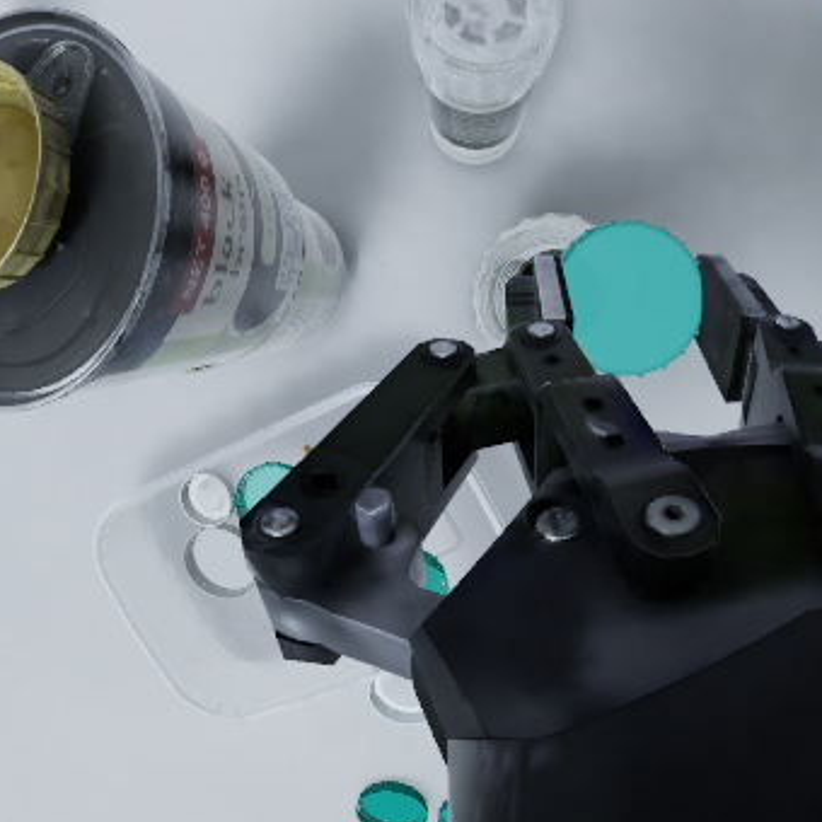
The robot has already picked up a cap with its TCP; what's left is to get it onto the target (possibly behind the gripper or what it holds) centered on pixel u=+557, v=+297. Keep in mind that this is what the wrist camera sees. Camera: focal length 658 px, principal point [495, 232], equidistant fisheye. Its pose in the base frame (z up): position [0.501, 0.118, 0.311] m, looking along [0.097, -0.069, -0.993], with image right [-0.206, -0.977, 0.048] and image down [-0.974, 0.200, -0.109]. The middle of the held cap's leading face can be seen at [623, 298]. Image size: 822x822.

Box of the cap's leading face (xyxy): [548, 221, 696, 375]
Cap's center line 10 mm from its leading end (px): [630, 298]
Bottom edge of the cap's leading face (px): [623, 375]
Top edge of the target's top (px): [557, 211]
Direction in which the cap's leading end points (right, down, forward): [0.02, 0.09, 1.00]
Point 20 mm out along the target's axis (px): [569, 296]
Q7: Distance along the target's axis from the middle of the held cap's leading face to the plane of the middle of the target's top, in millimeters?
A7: Hard to tell from nearly end-on: about 0 to 13 mm. A side view would settle it.
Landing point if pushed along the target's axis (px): [615, 298]
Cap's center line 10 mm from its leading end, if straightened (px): [633, 298]
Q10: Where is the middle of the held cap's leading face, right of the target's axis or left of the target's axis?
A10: Right
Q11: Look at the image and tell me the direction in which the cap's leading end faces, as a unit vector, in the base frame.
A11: [0.01, -0.07, -1.00]
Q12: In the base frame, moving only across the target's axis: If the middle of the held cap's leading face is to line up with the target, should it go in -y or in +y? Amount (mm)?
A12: +y, 15.6 mm
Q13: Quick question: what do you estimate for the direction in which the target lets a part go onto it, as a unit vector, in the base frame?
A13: [0.00, 0.00, -1.00]
